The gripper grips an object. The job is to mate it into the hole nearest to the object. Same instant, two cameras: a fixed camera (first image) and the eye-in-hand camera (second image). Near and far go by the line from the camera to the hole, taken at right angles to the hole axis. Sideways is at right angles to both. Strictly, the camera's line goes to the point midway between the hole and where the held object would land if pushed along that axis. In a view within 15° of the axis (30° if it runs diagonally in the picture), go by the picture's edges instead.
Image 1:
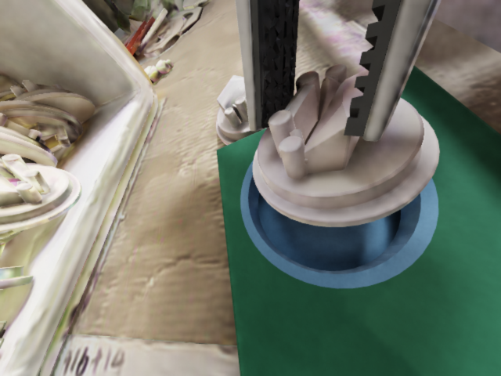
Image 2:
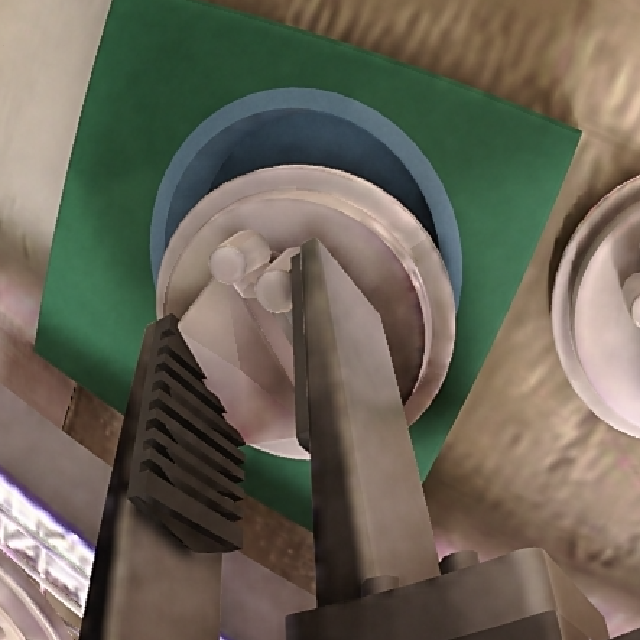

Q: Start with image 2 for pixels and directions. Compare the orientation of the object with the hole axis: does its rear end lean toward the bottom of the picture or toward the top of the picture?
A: down

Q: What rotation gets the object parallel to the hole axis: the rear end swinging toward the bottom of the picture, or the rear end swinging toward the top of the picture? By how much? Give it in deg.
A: 7° up

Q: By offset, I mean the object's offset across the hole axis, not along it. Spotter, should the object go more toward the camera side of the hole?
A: No

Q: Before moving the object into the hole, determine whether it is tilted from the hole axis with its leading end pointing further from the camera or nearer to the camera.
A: further

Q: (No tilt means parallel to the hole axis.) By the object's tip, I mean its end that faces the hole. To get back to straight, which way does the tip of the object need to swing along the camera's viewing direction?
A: Toward the camera
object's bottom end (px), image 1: (324, 154)
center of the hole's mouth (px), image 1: (318, 188)
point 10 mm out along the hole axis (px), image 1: (318, 179)
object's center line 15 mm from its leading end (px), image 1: (322, 128)
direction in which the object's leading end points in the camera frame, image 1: [0.40, 0.52, 0.75]
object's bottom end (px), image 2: (301, 317)
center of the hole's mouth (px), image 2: (288, 263)
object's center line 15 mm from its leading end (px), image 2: (283, 340)
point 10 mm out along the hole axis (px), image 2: (269, 270)
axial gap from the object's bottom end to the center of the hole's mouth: 10 mm
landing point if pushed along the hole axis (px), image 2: (318, 307)
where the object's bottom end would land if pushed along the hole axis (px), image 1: (324, 165)
